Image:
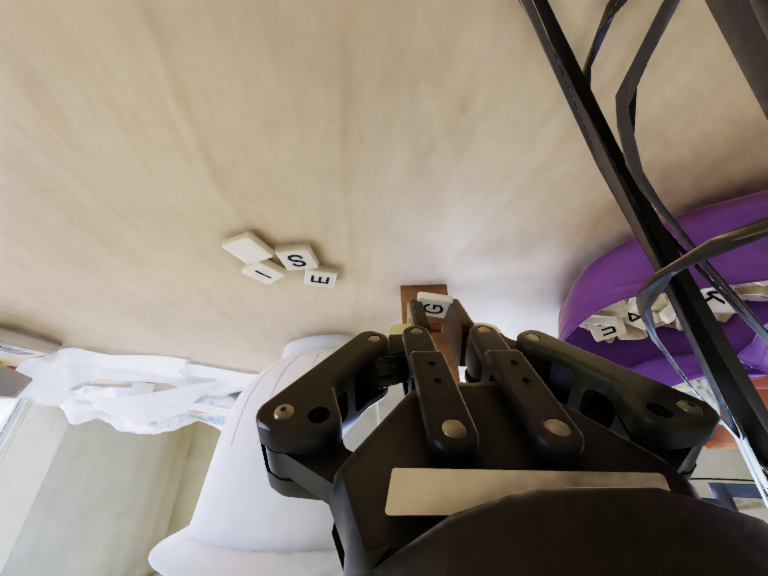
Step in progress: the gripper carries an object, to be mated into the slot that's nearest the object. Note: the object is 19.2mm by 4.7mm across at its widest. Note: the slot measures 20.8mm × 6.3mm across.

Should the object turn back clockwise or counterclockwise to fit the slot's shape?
counterclockwise

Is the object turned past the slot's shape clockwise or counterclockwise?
clockwise

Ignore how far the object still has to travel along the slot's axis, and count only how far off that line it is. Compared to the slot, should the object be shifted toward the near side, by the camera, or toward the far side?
Toward the near side, 3.3 mm.

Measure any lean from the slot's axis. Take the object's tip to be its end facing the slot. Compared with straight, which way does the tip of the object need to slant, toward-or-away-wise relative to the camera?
Away from the camera

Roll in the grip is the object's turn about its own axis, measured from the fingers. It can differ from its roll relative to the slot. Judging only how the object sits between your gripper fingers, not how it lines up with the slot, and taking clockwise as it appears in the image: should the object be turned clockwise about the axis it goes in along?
No
